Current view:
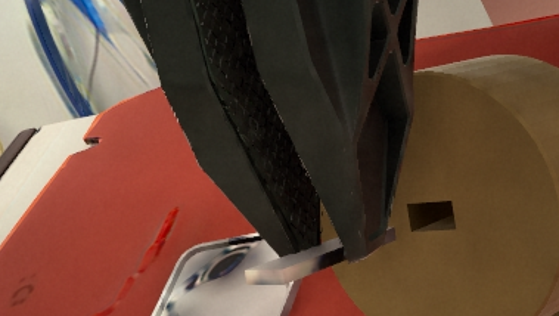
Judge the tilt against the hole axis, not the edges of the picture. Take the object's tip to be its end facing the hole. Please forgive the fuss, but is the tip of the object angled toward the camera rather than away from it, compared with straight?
No
